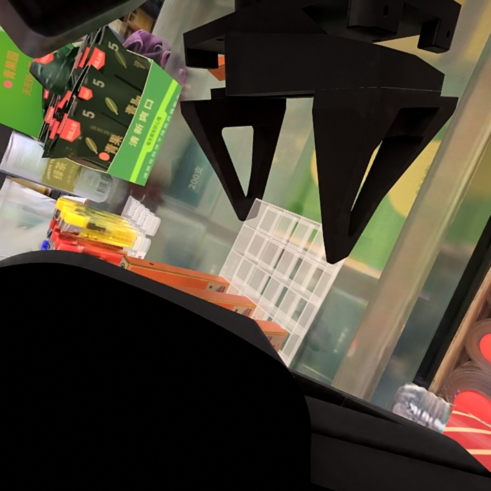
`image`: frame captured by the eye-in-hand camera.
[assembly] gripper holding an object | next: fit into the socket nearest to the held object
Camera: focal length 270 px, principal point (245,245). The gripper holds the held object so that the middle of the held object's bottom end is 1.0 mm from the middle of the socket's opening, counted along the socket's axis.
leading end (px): (273,340)
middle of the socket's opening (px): (274,341)
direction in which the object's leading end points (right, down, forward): [0.61, 0.27, 0.74]
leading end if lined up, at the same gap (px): (273,341)
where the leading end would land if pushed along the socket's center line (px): (274,340)

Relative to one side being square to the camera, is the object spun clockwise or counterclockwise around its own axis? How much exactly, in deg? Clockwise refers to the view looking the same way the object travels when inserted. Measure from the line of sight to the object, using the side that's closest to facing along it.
clockwise, 33 deg
